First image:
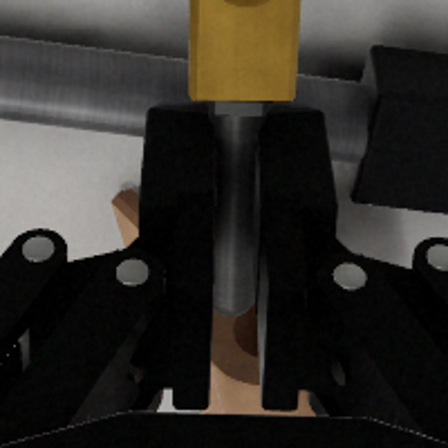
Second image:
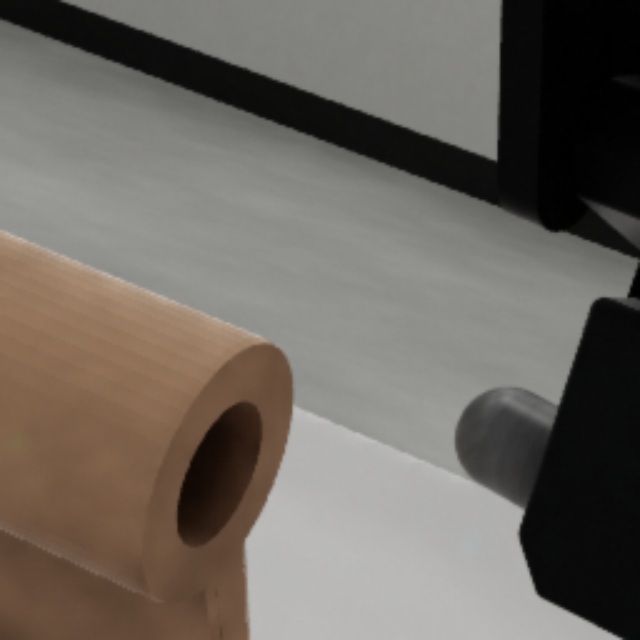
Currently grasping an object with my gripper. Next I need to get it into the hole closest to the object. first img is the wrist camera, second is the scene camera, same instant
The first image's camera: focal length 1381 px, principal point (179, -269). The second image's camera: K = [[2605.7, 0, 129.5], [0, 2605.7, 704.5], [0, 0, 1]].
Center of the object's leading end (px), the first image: (229, 308)
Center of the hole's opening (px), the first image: (271, 325)
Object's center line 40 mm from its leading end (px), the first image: (239, 47)
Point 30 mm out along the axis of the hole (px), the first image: (229, 162)
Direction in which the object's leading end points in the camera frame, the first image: [-0.01, 0.92, 0.38]
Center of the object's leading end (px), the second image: (468, 417)
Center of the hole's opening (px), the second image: (220, 474)
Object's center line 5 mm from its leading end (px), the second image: (524, 448)
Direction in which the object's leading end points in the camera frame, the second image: [-0.68, -0.48, 0.56]
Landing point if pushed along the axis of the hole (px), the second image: (280, 340)
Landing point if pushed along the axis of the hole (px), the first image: (251, 387)
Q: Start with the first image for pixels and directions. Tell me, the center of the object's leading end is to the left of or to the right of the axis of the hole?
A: Left
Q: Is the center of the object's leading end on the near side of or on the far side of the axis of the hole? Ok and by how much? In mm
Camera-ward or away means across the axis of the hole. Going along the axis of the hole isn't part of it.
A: Near side, 9 mm
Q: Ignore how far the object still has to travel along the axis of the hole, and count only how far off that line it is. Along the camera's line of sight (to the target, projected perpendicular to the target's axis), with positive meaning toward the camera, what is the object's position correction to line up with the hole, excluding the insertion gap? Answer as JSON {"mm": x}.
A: {"mm": -9}
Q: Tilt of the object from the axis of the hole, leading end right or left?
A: Left
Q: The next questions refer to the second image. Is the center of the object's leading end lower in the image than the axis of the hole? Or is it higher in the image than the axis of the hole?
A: Higher
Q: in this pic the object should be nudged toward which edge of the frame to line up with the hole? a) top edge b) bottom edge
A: b
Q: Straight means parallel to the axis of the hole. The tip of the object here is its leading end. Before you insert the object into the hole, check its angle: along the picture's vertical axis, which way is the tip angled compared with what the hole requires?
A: Up
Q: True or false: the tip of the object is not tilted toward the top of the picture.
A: False
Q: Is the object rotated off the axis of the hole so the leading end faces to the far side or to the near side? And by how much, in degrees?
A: Far side, 12°
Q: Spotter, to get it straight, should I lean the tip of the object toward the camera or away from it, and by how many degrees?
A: Toward the camera, 12°
